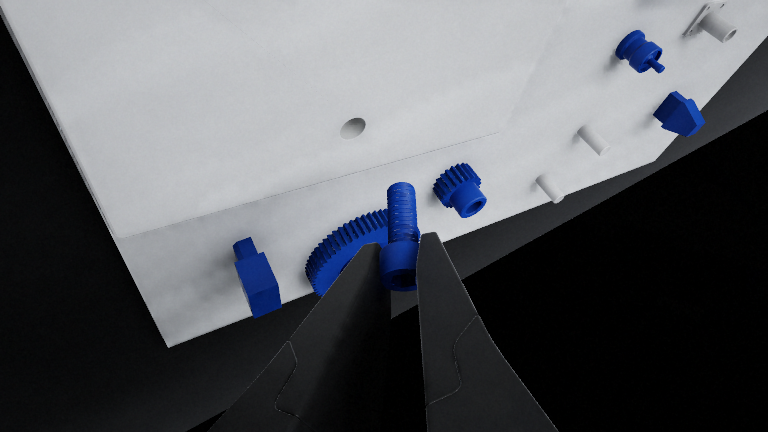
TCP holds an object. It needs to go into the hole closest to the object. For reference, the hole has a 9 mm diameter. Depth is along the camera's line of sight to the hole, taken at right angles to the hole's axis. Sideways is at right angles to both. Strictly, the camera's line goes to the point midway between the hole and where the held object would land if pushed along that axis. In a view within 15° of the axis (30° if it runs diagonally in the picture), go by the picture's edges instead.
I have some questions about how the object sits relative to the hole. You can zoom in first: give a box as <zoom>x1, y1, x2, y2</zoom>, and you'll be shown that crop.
<zoom>300, 50, 540, 290</zoom>
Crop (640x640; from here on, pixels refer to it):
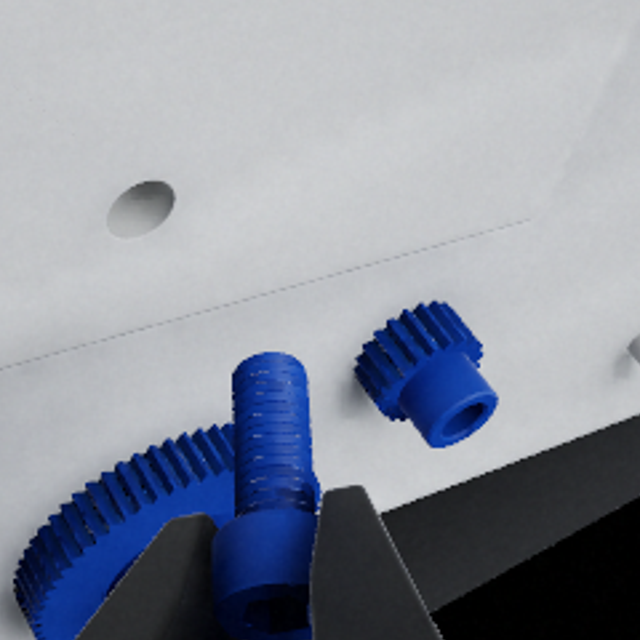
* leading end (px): (269, 376)
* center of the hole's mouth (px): (141, 211)
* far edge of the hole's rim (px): (154, 230)
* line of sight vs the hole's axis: 51°
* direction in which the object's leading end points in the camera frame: [-0.01, -0.82, 0.58]
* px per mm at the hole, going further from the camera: 5.3
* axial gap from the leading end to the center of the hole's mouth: 32 mm
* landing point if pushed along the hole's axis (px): (138, 182)
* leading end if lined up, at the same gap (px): (269, 402)
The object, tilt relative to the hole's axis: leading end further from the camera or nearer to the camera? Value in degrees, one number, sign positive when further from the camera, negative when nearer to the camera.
13
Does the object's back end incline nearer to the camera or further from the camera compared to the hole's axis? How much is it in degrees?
nearer, 13°
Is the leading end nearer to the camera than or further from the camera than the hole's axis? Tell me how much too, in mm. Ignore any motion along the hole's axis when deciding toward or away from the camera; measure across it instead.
nearer, 5 mm
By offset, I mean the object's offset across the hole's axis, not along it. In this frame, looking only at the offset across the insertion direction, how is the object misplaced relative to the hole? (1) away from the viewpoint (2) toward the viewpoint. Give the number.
2
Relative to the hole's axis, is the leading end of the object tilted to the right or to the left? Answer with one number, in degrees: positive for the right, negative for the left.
25
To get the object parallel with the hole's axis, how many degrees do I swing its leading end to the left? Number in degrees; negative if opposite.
25
